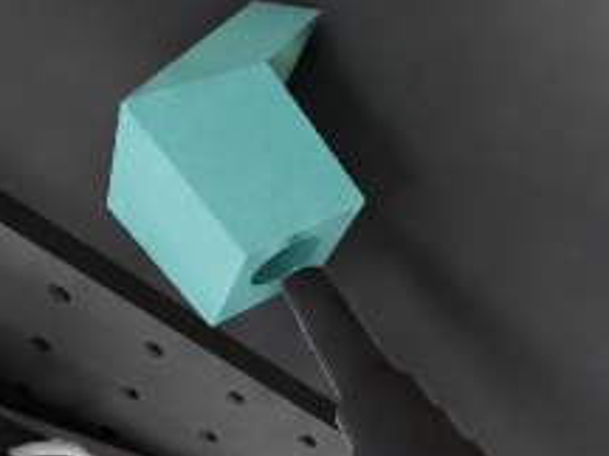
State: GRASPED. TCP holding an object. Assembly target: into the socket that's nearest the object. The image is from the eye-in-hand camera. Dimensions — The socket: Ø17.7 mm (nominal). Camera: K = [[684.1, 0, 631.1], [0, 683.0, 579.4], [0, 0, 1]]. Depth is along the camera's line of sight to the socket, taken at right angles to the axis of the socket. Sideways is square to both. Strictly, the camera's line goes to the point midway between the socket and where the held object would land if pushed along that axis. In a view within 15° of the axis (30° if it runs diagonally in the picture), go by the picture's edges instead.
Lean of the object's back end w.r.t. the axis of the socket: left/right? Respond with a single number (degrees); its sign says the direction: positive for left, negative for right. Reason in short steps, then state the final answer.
Leading end at (304, 281)
30 mm back along its center line: (379, 402)
If it were straight, that would be at (398, 399)
The difference has a component of 16.2 px left
At about 4.49 px/mm, that's 16.2 / 4.49 = 3.6 mm
Its back end leans asin(3.6 / 30) = 7° that way, so its leading end points right
So: 7
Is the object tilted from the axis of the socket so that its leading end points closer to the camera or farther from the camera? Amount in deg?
17° farther
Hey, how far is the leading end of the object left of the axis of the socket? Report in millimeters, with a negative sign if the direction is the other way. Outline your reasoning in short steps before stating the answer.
Leading end at (304, 281), socket at (286, 260)
Gap along the axis ≈ 4.8 mm
Pushed straight in, it lands at (288, 260)
Its miss has a component of 2.0 px right
Scale that way ≈ 4.75 px/mm
Offset = 2.0 / 4.75 = 0.4 mm
So: -0.4
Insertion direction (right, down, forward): [-0.55, -0.76, -0.36]
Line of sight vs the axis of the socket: 77°
